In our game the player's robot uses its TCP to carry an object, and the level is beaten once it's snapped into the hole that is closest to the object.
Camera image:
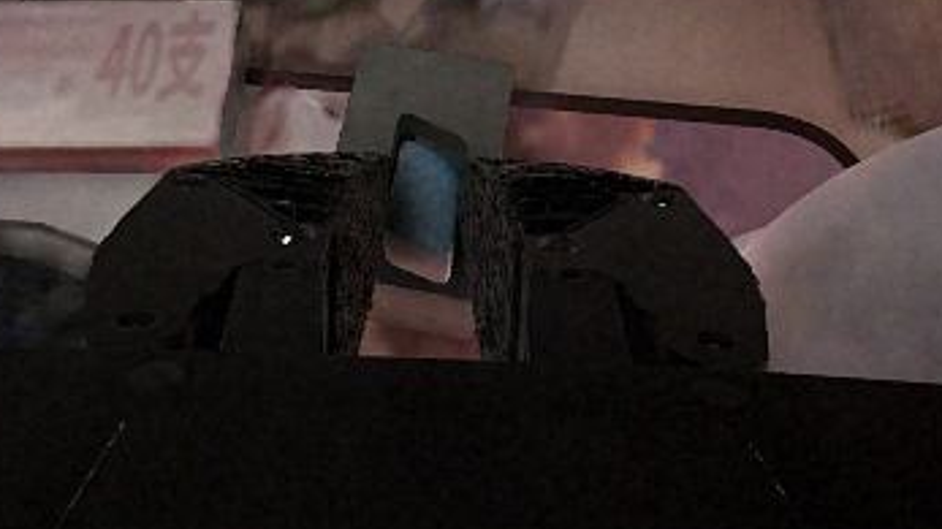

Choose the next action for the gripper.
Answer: Tilt the object's rear end 4° nearer to the camera, pivoting on its lower end. Move the object 14.1 mm further from the camera. Then slide it straight in.
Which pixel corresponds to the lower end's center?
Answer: x=424, y=229
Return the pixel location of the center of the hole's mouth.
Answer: x=427, y=172
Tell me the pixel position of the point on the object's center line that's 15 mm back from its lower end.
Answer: x=425, y=195
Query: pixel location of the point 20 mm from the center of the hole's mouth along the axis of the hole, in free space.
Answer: x=428, y=130
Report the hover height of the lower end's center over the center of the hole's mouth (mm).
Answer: 6.2 mm
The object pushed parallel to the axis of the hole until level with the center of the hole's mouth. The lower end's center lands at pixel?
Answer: x=424, y=239
